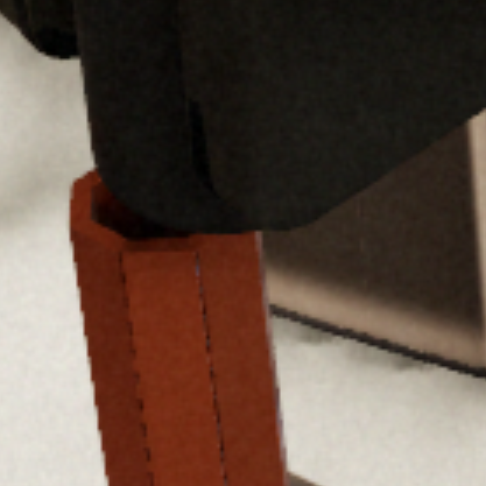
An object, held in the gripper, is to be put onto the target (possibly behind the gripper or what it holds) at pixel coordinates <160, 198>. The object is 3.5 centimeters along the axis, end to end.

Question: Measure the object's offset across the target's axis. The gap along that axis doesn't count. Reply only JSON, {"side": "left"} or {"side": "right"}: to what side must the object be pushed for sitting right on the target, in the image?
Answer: {"side": "left"}
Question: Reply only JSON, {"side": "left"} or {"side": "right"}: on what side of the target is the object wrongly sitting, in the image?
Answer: {"side": "right"}
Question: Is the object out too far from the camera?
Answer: No
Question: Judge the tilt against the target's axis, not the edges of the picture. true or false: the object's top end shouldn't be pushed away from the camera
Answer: false
